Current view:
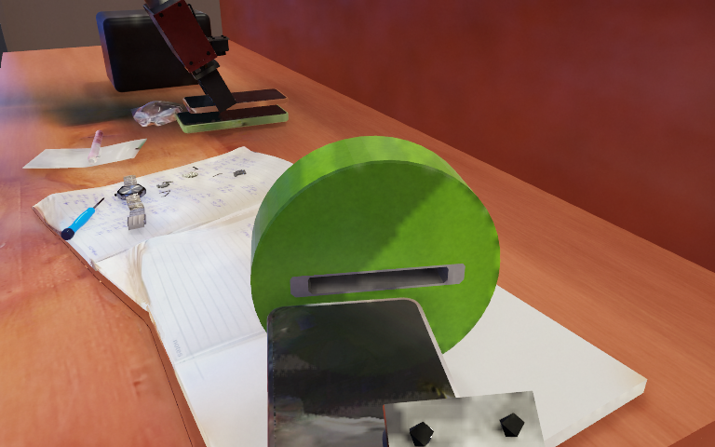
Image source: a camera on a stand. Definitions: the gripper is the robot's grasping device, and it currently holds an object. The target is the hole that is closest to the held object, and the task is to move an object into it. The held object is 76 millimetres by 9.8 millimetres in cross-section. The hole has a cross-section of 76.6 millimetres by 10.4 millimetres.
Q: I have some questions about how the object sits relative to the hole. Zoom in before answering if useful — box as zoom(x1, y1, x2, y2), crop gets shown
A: zoom(90, 37, 500, 447)
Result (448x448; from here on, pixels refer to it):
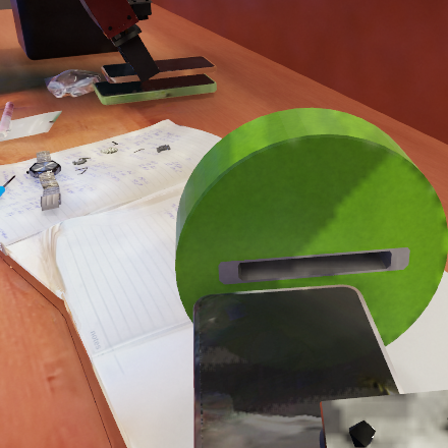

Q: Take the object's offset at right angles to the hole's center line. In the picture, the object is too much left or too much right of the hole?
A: Too much left

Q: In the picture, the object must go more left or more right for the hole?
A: More right

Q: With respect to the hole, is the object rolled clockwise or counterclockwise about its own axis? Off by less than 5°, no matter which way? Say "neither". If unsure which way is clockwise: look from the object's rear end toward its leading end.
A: neither
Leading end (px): (277, 296)
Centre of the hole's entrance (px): (316, 265)
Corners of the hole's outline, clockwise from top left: (237, 262), (391, 250), (390, 268), (238, 281)
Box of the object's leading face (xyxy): [202, 282, 349, 310]
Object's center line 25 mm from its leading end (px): (284, 329)
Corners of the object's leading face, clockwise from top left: (202, 293), (349, 282), (348, 299), (203, 310)
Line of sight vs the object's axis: 35°
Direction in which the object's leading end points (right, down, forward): [-0.14, -0.43, 0.89]
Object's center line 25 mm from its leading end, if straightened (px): (284, 329)
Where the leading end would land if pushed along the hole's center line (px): (271, 272)
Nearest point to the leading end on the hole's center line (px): (324, 288)
